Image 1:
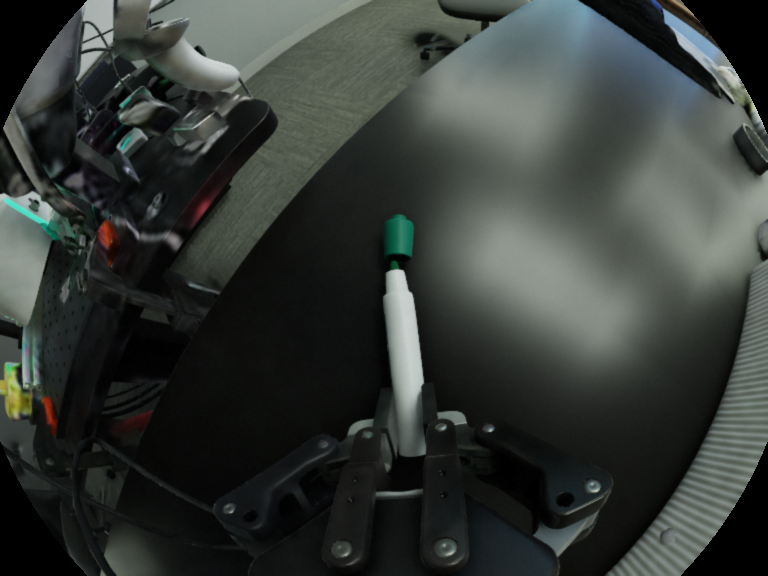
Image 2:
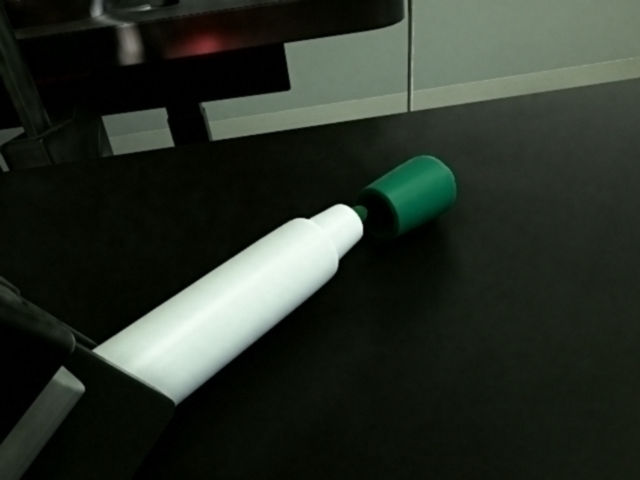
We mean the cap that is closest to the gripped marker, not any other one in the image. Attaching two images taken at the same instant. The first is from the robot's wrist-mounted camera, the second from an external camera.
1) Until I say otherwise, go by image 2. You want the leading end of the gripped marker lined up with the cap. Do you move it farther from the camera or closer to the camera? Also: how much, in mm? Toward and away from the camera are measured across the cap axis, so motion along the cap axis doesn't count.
Closer, 0.7 mm
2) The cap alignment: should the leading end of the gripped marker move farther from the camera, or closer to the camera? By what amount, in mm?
Closer, 0.7 mm
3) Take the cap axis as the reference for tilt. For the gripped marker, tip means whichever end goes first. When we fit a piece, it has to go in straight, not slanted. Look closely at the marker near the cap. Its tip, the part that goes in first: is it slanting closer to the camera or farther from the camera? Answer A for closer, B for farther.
B
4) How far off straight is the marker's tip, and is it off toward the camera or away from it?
8°, away from the camera
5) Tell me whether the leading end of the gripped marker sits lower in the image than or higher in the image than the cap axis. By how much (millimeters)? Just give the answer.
Higher, 2.7 mm
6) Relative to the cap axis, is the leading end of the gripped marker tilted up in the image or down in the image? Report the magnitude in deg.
Up, 6 degrees
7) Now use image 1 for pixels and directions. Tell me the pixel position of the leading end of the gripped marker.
[393, 261]
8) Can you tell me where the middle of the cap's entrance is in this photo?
[397, 258]
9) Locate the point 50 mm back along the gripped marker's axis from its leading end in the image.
[403, 345]
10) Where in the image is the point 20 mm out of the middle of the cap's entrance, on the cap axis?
[396, 290]
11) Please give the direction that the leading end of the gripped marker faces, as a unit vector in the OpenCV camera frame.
[-0.10, -0.95, 0.28]
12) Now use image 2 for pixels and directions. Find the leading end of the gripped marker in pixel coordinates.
[363, 210]
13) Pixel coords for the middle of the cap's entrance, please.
[376, 215]
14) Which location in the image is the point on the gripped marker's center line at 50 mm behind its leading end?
[223, 313]
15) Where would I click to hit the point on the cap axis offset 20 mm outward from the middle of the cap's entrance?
[319, 247]
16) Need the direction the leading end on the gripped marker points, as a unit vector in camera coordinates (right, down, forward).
[0.65, -0.47, 0.60]
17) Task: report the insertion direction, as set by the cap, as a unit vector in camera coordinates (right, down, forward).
[0.76, -0.43, 0.49]
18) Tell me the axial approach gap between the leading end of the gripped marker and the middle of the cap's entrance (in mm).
2.6 mm
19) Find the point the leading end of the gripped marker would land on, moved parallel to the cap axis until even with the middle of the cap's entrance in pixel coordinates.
[369, 207]
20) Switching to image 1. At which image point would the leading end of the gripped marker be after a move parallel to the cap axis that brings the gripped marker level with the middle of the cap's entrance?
[393, 257]
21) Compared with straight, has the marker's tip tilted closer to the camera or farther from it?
Farther from the camera.
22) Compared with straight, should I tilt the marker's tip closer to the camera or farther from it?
Closer to the camera.
